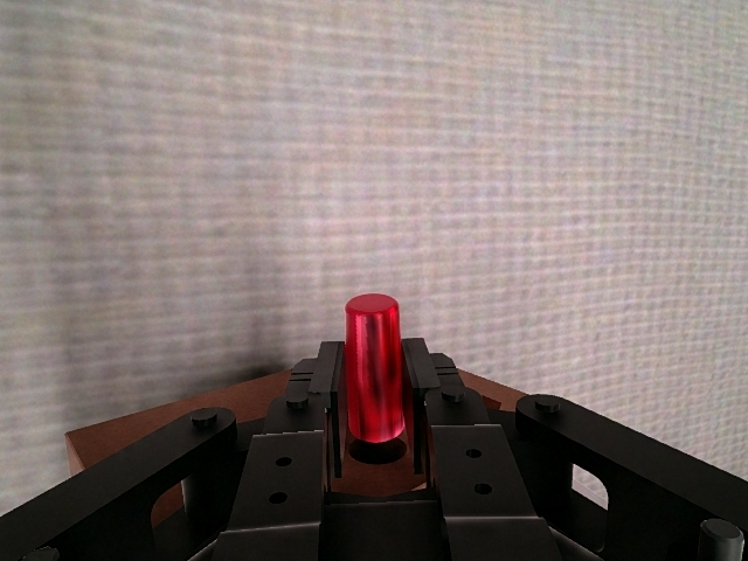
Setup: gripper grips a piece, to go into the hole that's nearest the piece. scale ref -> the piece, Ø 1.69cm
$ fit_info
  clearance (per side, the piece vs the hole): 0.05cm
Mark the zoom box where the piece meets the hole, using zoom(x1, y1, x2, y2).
zoom(280, 290, 530, 540)
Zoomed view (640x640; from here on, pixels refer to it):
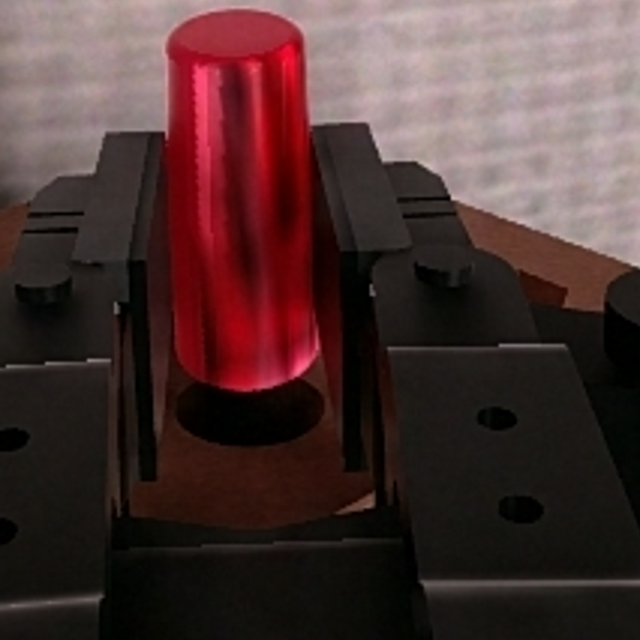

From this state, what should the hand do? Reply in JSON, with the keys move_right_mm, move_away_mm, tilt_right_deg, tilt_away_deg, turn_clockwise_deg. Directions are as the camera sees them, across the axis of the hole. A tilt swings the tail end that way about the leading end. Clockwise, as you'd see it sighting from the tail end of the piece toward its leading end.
{"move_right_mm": 0.2, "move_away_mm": -2.2, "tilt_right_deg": 1, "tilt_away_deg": 10, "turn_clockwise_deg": 0}
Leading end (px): (246, 345)
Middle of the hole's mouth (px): (249, 406)
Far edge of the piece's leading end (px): (245, 303)
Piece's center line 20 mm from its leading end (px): (241, 200)
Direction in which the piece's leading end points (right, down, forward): [0.03, 0.93, 0.37]
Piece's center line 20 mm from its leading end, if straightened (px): (243, 187)
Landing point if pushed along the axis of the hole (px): (248, 396)
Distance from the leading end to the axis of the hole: 2.2 mm
